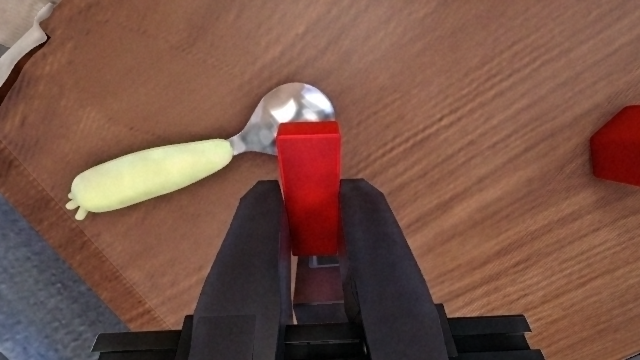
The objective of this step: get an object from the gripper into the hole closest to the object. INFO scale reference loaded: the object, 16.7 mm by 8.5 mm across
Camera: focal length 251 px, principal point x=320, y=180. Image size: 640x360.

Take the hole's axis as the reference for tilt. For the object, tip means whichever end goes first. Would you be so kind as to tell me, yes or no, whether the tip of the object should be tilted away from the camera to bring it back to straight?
No
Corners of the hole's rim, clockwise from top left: x=313, y=244, x=361, y=240, x=365, y=261, x=312, y=265
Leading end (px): x=314, y=247
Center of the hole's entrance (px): x=338, y=252
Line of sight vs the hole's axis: 44 degrees
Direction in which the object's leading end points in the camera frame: [0.02, 0.80, 0.60]
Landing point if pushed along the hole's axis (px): x=316, y=254
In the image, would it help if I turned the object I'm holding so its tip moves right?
Yes
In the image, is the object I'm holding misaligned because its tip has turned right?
No
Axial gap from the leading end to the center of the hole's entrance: 3.7 mm
